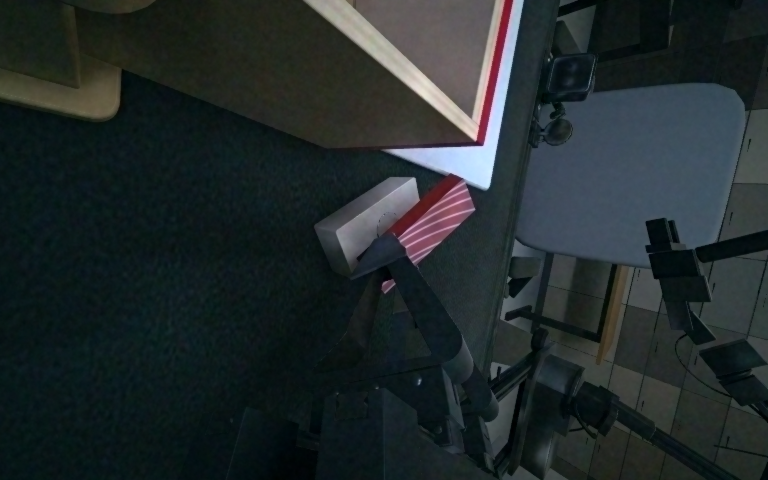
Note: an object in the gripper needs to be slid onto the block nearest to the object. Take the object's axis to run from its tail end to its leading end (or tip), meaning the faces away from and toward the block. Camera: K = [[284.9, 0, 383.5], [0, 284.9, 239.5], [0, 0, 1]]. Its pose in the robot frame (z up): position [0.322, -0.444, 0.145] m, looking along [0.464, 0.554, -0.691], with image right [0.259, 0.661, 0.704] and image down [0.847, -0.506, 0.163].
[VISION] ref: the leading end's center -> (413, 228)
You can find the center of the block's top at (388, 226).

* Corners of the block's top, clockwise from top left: (334, 228), (416, 176), (426, 225), (356, 283)
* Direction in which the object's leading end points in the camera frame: [-0.52, -0.38, 0.76]
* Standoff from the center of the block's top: 17.7 mm
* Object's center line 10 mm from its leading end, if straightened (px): (427, 230)
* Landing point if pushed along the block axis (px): (392, 224)
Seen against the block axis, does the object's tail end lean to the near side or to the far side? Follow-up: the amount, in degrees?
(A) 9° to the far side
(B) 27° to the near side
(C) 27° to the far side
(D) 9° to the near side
D
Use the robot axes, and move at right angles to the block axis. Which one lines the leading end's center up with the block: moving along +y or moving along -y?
-y
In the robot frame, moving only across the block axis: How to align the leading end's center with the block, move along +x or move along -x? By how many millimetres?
0.4 mm -x
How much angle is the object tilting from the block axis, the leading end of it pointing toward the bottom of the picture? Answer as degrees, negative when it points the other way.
-14
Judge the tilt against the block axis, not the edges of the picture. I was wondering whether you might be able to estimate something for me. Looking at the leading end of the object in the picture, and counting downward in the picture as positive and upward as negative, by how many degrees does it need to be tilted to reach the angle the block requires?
+14°
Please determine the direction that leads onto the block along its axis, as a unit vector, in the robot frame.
[0.00, 0.00, -1.00]
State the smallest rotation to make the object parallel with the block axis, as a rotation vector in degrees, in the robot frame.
[-16, -6, 0]
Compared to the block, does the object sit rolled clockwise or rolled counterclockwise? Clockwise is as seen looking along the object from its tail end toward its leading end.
Counterclockwise
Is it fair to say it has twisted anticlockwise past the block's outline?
Yes
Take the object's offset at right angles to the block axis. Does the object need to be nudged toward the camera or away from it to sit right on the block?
Toward it
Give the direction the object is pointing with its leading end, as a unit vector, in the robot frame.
[-0.10, 0.27, -0.96]
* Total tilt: 17°
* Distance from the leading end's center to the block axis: 3.6 mm
